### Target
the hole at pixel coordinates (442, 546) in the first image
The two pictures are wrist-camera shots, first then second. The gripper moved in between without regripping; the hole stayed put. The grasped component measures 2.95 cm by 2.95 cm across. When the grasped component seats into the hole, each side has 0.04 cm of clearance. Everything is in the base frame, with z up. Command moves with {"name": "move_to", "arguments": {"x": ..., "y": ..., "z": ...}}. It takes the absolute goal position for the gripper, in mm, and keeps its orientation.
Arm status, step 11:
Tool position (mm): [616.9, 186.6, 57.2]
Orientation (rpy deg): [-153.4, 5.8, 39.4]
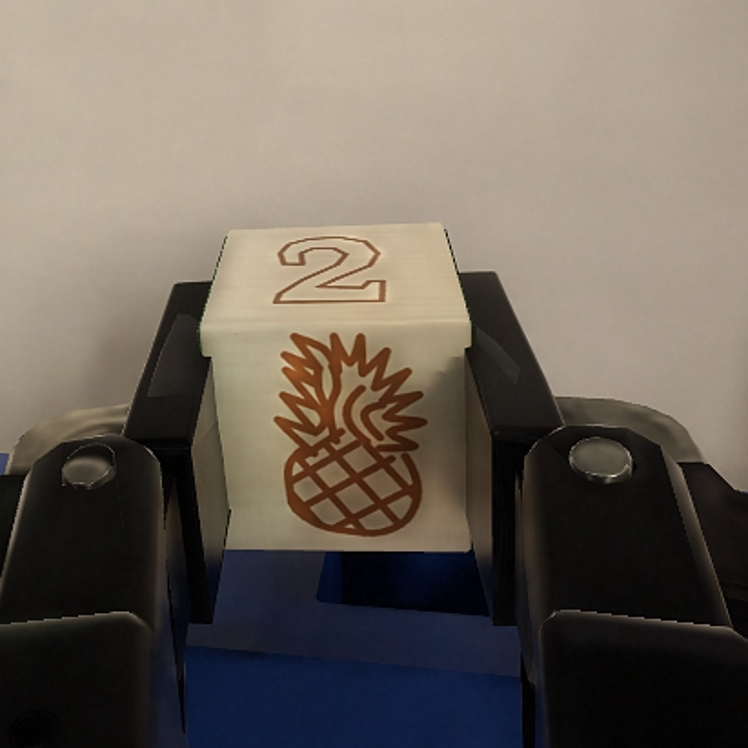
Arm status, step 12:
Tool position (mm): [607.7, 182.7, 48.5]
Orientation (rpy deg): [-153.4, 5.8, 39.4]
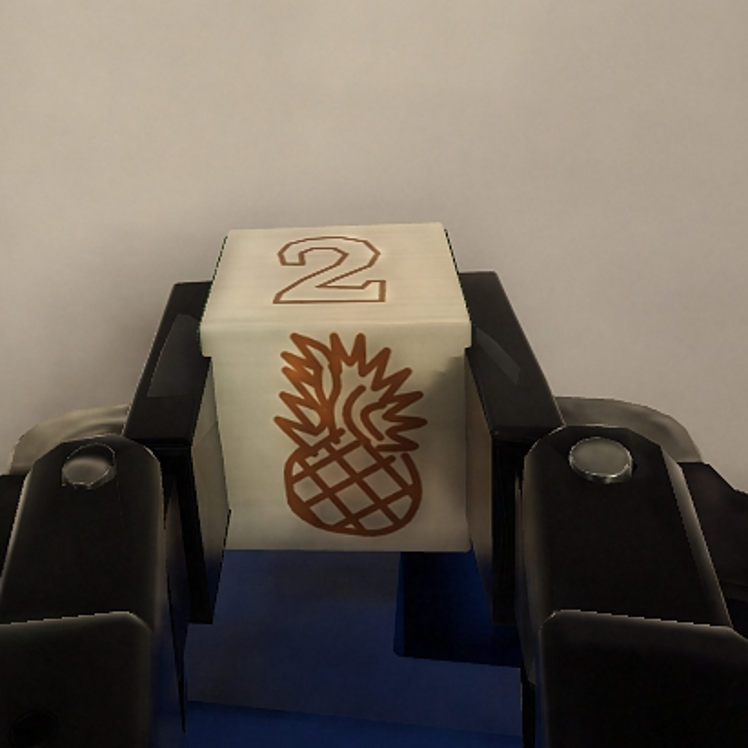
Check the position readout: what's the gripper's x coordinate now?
607.7

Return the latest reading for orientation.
[-153.4, 5.8, 39.4]

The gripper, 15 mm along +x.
{"name": "move_to", "arguments": {"x": 622.7, "y": 182.7, "z": 48.5}}
